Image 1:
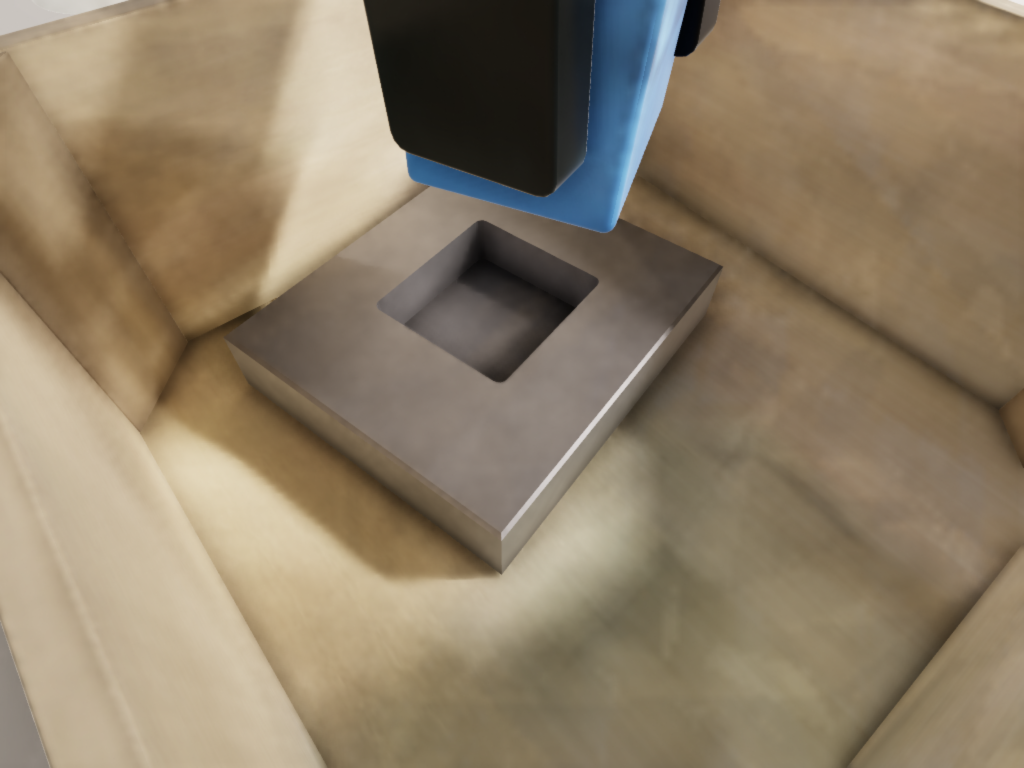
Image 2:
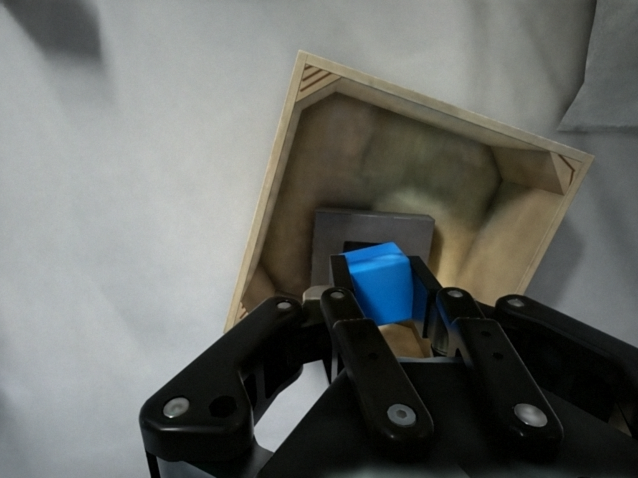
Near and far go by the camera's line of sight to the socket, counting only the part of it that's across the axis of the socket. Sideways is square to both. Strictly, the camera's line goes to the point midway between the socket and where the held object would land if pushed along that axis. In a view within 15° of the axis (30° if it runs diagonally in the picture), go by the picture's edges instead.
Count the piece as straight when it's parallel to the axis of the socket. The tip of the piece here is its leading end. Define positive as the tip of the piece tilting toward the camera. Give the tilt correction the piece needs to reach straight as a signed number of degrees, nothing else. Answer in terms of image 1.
2.8
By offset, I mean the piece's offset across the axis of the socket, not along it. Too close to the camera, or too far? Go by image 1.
Too close.
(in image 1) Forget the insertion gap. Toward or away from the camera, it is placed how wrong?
Too much toward the camera
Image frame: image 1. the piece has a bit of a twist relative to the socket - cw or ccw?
ccw
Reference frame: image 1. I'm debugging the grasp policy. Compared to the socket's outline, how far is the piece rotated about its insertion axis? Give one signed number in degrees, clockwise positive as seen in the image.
-17.3°
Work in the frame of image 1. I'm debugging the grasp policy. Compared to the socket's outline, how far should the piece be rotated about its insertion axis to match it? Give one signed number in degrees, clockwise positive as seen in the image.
17.3°
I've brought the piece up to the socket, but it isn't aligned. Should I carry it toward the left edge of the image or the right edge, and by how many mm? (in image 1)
The left edge, 8 mm
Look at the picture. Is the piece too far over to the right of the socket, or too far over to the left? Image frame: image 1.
right
